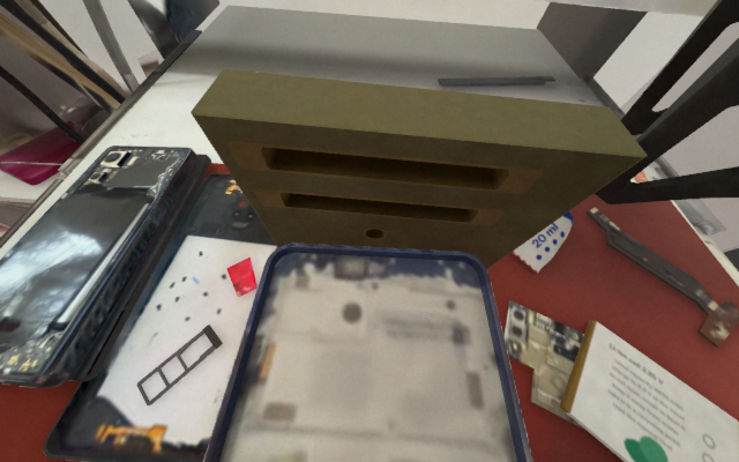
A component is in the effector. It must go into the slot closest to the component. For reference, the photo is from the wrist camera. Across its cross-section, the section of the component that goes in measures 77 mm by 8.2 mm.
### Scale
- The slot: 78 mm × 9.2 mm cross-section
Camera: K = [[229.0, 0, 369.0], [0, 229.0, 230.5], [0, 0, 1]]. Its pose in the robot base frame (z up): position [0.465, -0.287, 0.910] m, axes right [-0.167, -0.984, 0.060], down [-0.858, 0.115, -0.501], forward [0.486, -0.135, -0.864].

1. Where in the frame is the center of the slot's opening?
(379, 208)
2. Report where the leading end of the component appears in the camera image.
(377, 250)
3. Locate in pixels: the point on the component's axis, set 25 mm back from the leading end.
(374, 321)
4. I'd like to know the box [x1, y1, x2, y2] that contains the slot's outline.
[278, 192, 480, 222]
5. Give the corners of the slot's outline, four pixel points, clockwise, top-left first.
(278, 192), (480, 210), (470, 222), (285, 206)
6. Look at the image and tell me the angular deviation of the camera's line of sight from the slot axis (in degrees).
54 degrees
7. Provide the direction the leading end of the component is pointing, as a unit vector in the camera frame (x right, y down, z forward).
[0.05, -0.85, 0.53]
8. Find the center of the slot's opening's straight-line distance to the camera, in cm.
9.3 cm
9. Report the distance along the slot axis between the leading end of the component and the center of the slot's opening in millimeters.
17.7 mm
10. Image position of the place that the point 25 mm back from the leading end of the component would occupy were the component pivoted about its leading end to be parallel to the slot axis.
(373, 321)
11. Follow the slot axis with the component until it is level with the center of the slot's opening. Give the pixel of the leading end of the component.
(379, 211)
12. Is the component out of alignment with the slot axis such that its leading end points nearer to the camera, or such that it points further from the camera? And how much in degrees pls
further, 1 degree
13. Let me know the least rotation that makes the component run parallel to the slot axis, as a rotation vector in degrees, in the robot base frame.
[0, -1, -1]
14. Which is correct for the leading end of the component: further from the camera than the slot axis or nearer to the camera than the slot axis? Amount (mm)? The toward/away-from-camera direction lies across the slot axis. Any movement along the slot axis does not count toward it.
further, 2.3 mm
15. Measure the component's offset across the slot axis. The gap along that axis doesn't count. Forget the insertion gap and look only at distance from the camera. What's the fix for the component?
Move it toward the camera.
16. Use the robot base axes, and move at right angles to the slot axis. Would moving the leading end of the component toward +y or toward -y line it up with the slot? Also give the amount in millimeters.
+y, 0.2 mm
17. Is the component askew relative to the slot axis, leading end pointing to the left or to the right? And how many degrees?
left, 1 degree
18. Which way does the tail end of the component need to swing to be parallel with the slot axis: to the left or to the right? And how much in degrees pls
left, 1 degree
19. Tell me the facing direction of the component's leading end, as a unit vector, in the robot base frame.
[0.98, -0.22, -0.03]
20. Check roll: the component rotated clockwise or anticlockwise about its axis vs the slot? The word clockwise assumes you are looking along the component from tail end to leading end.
anticlockwise
